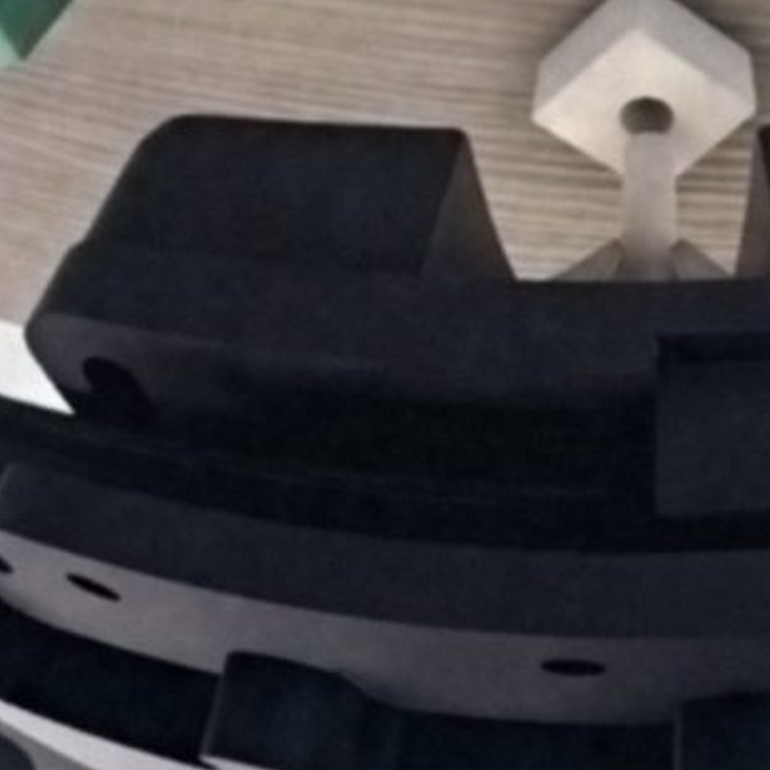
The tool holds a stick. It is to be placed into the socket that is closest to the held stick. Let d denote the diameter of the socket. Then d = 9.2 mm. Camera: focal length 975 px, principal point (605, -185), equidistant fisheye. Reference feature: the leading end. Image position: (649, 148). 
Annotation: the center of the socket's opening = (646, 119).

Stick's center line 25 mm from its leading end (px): (648, 258)
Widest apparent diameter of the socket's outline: 53 px
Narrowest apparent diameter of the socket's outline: 38 px
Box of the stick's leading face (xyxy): [623, 130, 674, 165]
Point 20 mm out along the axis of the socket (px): (645, 200)
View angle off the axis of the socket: 43 degrees
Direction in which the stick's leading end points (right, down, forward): [0.04, -0.44, 0.90]
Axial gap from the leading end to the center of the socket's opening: 3.5 mm
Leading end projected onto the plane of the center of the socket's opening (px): (649, 135)
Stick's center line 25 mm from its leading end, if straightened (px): (647, 255)

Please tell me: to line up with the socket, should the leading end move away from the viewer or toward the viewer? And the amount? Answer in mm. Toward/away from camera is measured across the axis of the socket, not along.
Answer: Toward, 4.0 mm

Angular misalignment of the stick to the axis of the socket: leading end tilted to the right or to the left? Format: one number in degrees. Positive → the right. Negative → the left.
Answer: 0
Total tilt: 2 degrees
